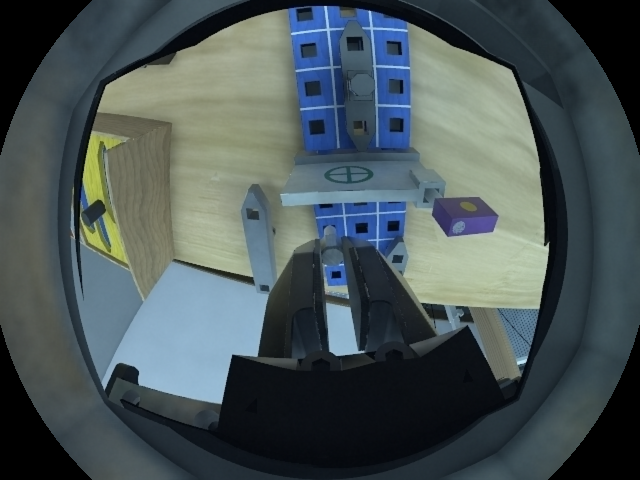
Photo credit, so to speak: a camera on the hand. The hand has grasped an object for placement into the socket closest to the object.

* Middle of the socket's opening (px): (325, 202)
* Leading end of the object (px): (329, 228)
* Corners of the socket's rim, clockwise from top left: (318, 197), (330, 196), (332, 207), (320, 208)
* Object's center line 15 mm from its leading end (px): (331, 243)
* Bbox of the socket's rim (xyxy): [318, 196, 332, 208]
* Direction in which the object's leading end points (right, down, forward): [-0.01, -0.51, 0.86]
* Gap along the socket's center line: 27.1 mm
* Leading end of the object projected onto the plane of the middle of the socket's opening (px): (331, 204)
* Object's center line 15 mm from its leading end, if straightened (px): (328, 246)
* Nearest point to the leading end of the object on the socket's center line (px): (322, 226)

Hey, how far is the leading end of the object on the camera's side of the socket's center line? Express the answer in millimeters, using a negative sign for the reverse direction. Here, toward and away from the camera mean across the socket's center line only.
-1.1

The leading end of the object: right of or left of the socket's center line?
Right

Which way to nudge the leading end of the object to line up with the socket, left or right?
Left

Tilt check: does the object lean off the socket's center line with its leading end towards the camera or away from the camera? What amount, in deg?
7° away

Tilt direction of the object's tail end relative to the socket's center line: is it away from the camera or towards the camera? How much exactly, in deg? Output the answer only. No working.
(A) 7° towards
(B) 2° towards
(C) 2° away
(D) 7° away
A

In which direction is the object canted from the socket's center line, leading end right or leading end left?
Left

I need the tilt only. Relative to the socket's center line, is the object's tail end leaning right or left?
Right
